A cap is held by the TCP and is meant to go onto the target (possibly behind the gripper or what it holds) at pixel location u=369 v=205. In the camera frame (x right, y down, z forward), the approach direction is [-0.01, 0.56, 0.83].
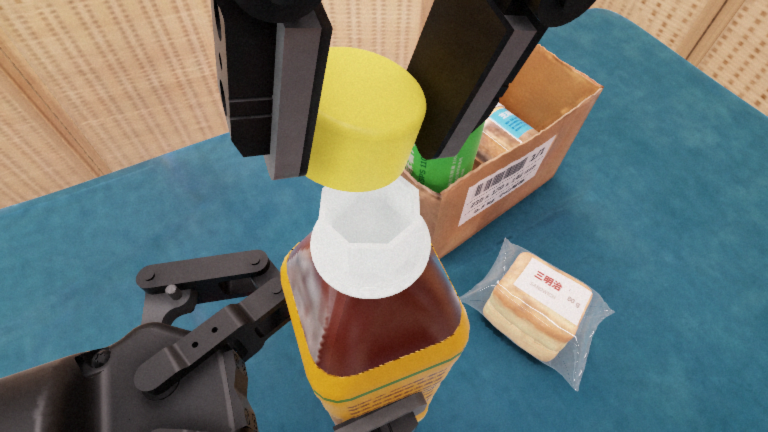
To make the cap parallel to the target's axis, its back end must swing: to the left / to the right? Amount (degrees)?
14° left
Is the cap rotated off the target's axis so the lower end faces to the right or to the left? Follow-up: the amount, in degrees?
14° left
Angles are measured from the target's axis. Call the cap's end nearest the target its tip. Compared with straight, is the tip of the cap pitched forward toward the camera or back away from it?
The tip is pitched forward toward the camera.
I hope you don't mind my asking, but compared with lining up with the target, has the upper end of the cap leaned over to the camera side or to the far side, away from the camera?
Far side
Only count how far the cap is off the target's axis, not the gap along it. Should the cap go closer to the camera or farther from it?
Closer
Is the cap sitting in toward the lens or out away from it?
out
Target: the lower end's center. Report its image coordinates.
[346, 144]
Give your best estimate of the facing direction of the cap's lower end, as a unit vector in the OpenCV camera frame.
[-0.25, 0.60, 0.76]
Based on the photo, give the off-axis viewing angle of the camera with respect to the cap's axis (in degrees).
48
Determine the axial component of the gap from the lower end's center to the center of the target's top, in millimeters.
6.4
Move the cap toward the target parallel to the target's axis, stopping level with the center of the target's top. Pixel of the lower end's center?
[347, 161]
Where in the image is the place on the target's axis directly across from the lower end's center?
[369, 188]
